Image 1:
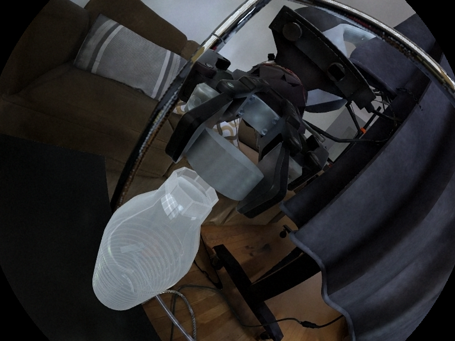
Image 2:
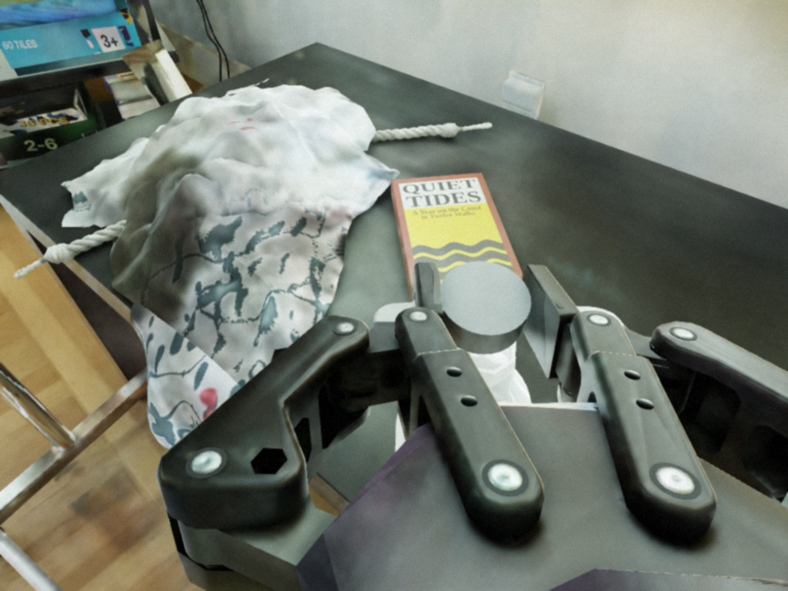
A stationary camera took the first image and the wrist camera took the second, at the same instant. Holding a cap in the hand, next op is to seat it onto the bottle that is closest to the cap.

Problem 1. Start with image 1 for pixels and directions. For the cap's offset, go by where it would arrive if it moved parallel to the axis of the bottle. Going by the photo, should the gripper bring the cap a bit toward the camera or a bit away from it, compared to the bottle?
A bit away from the camera, 3 mm.
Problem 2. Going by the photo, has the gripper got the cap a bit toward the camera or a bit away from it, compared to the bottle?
A bit toward the camera, 3 mm.
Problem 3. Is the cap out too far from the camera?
No
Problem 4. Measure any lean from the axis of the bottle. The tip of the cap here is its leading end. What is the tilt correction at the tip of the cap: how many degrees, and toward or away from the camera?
6.1° away from the camera
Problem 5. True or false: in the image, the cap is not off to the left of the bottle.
True
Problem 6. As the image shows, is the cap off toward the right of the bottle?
Yes
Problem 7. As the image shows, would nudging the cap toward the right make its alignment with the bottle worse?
Yes
